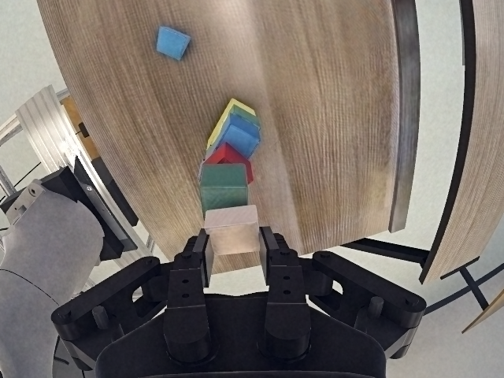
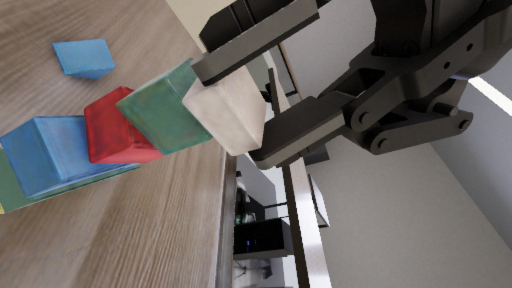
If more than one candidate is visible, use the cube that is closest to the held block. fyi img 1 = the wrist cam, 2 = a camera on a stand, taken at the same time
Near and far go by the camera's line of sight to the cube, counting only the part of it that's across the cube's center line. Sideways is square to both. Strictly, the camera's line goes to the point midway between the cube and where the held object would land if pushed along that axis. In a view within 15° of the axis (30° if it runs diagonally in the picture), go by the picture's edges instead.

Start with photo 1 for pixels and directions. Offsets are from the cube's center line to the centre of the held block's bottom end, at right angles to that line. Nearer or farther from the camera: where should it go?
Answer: nearer
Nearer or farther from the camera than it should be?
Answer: farther
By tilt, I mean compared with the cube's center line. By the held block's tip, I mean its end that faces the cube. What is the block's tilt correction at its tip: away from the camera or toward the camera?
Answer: The tip needs 6° away from the camera.
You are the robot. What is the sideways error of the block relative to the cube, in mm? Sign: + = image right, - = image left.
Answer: +6.0 mm
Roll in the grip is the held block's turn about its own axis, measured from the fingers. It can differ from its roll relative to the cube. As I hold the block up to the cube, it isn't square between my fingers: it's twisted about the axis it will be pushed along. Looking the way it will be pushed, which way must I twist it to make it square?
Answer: Clockwise
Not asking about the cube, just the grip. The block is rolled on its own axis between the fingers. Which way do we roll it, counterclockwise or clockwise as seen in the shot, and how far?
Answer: Clockwise, 8°
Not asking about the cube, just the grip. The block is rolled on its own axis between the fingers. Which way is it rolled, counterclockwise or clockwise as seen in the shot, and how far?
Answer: Counterclockwise, 8°
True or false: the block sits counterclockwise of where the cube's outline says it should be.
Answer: True.
